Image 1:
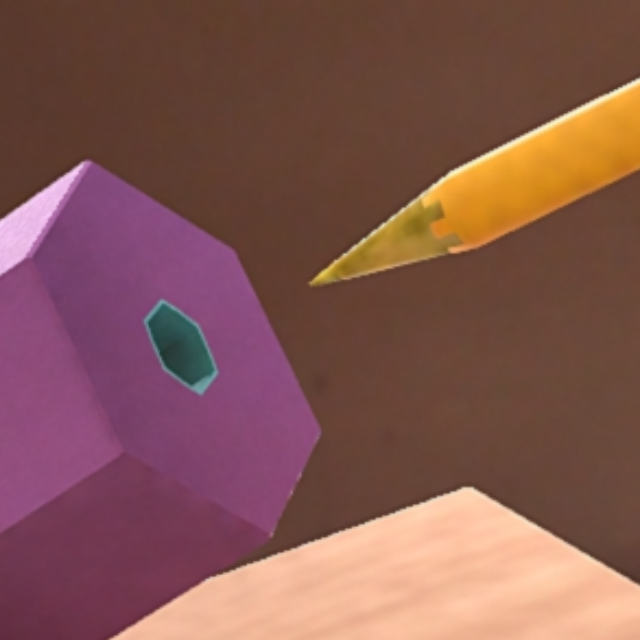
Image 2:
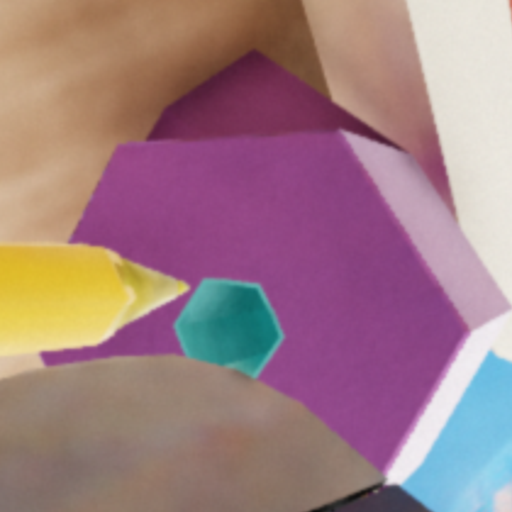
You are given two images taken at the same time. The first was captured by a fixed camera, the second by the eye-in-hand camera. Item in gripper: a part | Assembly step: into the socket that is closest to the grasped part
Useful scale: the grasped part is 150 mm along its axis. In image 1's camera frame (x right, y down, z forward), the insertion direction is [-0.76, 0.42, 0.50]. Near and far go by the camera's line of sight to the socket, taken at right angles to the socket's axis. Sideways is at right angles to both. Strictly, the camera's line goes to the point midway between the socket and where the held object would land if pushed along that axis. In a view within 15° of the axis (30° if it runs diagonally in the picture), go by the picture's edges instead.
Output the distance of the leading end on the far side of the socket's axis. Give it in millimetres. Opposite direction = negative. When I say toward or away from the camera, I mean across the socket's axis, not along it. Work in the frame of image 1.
-5.2

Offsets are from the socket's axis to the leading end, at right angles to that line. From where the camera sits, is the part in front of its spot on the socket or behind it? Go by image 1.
in front

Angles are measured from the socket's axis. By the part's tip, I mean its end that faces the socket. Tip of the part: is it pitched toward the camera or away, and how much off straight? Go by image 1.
Toward, 6°

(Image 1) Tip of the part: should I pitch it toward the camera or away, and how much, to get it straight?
Away, 6°

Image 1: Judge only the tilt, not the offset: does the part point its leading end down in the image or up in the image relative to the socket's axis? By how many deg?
7 degrees up

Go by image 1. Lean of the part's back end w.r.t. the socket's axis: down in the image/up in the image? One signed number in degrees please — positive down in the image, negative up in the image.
7
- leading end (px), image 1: (310, 285)
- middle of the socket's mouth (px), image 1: (181, 346)
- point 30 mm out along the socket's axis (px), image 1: (391, 208)
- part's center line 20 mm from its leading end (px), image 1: (473, 204)
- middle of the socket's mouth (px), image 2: (227, 331)
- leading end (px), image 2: (187, 287)
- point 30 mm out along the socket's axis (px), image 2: (124, 354)
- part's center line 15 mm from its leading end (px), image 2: (101, 291)
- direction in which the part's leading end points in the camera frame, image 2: [0.60, 0.01, 0.80]
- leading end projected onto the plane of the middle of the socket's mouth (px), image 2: (247, 280)
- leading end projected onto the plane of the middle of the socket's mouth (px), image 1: (171, 376)

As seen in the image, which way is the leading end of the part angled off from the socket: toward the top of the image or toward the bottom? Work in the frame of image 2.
bottom

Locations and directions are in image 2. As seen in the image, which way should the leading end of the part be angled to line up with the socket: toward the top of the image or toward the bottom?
top
